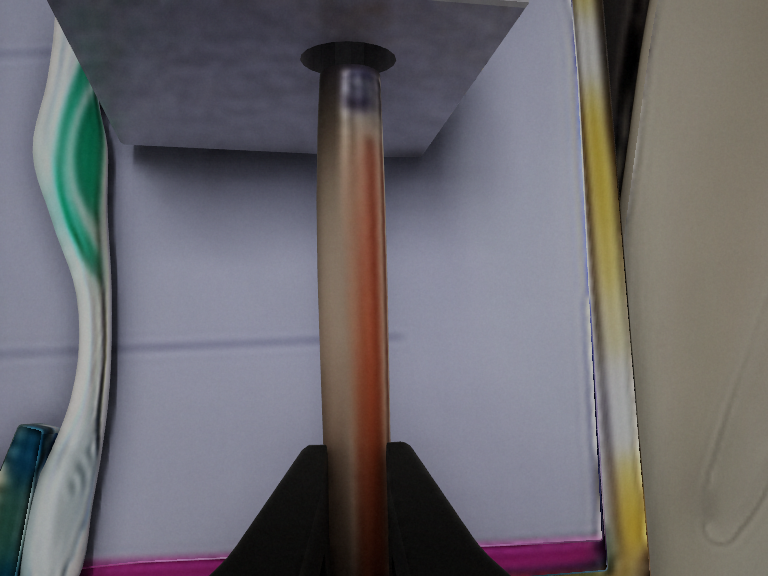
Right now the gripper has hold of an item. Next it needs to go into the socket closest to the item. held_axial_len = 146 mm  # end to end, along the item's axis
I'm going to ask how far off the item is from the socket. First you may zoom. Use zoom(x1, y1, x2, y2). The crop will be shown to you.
zoom(170, 0, 520, 350)
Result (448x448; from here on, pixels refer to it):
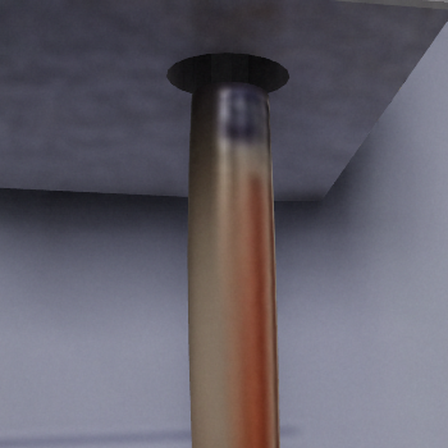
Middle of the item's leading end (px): (230, 95)
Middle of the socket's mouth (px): (228, 76)
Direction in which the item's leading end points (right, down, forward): [-0.02, -0.99, 0.15]
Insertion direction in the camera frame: [0.00, -0.99, 0.13]
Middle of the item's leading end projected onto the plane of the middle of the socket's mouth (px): (230, 70)
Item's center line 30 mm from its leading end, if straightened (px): (228, 341)

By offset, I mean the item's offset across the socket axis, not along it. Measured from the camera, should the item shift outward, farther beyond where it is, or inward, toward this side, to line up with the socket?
Outward

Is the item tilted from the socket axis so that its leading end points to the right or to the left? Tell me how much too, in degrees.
Left, 1 deg
